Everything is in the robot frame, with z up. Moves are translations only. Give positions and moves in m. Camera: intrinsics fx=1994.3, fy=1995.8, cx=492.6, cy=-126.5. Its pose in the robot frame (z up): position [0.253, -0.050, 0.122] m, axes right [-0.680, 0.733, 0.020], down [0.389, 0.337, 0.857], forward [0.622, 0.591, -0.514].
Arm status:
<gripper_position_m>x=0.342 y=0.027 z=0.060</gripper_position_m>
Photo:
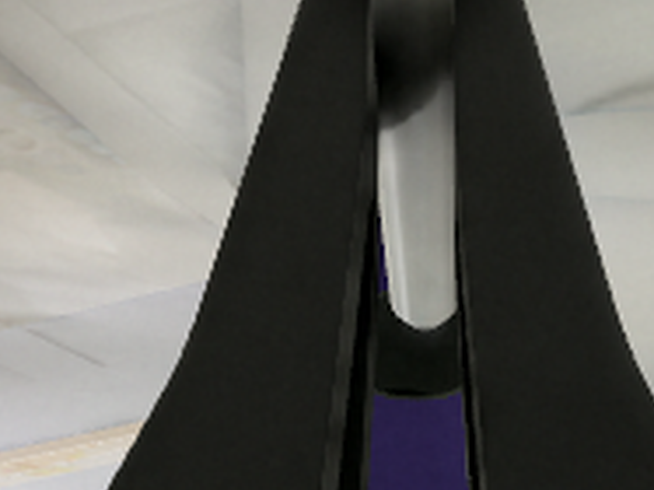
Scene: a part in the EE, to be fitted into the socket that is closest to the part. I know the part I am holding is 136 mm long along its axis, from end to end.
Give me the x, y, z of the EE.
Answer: x=0.342 y=0.027 z=0.060
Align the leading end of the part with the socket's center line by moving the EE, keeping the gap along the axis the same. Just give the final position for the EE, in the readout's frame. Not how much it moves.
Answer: x=0.342 y=0.027 z=0.058
